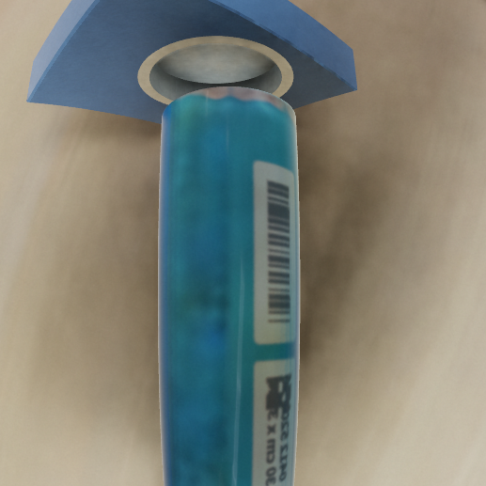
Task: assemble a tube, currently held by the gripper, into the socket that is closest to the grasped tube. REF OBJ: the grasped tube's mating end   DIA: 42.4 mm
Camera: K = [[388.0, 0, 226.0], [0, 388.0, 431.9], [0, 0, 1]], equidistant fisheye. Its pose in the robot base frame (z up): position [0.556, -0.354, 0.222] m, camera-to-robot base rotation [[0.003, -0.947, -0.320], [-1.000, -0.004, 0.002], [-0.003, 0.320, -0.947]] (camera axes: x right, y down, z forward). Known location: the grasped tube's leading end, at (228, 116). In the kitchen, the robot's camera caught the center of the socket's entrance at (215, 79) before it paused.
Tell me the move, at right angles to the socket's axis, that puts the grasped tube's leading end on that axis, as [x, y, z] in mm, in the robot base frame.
[0.0, 4.6, -5.7]
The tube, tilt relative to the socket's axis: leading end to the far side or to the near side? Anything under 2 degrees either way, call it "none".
none
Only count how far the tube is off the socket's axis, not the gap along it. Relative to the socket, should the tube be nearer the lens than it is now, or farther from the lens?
Farther
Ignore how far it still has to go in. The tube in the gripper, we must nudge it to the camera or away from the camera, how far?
Away from the camera, 5.8 mm.
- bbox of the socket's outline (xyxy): [149, 43, 281, 107]
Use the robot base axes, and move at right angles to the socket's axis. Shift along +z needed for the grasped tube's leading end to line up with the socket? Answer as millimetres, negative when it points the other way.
-5.7
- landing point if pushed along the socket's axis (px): (228, 70)
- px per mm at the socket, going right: 2.9
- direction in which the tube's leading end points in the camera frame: [0.00, -0.94, -0.33]
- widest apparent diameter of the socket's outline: 132 px
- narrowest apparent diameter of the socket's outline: 64 px
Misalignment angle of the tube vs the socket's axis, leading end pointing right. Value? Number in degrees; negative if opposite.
0
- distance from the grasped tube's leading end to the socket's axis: 7.3 mm
